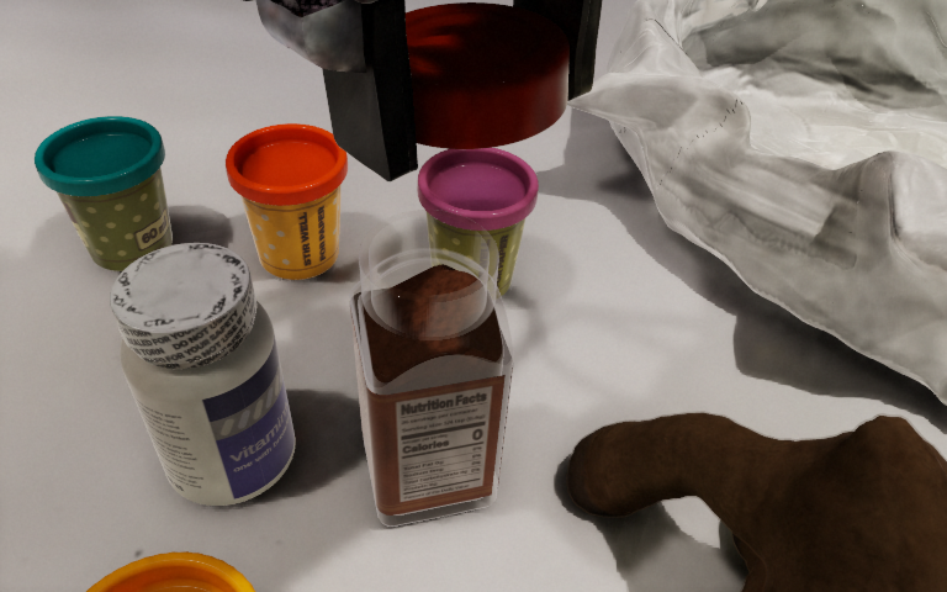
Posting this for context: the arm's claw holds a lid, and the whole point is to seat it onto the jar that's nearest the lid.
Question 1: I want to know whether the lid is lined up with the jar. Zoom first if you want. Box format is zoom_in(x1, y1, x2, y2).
zoom_in(270, 0, 690, 420)
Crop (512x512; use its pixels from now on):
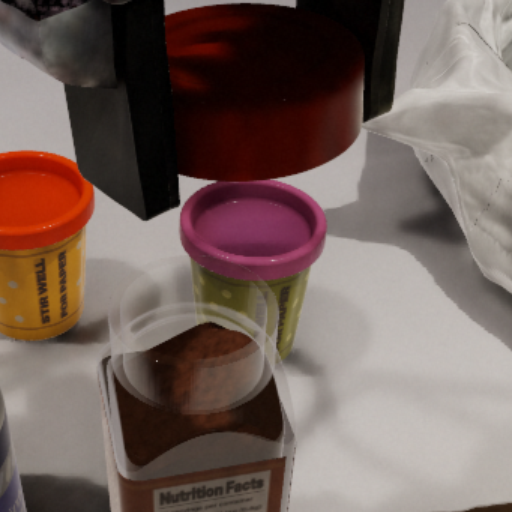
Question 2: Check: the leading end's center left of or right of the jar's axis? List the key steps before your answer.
Leading end at (241, 120), jar at (193, 306)
Gap along the axis ≈ 48.4 mm
Pushed straight on, it lands at (232, 317)
Its miss has a component of 38.8 px right
Scale that way ≈ 4.51 px/mm
Offset = 38.8 / 4.51 = 8.6 mm
Final answer: Right
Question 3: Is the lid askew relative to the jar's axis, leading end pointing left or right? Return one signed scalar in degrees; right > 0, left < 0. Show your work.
Leading end at (241, 120)
10 mm back along its center line: (240, 68)
If it were straight, that would be at (244, 69)
The difference has a component of 3.9 px left
At about 5.65 px/mm, that's 3.9 / 5.65 = 0.7 mm
Its back end leans asin(0.7 / 10) = 4° that way, so its leading end points right
Final answer: 4
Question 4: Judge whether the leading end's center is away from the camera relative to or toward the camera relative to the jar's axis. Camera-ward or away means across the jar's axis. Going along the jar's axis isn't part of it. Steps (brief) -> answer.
Leading end at (241, 120), jar at (193, 306)
Gap along the axis ≈ 48.4 mm
Pushed straight on, it lands at (232, 317)
Its miss has a component of 9.5 px toward the camera
Scale that way ≈ 2.97 px/mm
Offset = 9.5 / 2.97 = 3.2 mm
Final answer: Toward
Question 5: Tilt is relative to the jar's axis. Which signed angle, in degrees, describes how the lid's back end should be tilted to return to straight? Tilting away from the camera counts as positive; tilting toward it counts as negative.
-3°
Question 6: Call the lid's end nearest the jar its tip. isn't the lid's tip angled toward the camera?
yes
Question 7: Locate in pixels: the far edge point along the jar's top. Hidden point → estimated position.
(196, 253)
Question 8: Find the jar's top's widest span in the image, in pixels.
172 px
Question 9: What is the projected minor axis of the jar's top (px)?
113 px
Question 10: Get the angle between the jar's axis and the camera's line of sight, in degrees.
49 degrees
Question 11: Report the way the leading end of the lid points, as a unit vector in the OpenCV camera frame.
[0.02, 0.75, 0.66]
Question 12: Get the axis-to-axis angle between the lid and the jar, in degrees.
5 degrees
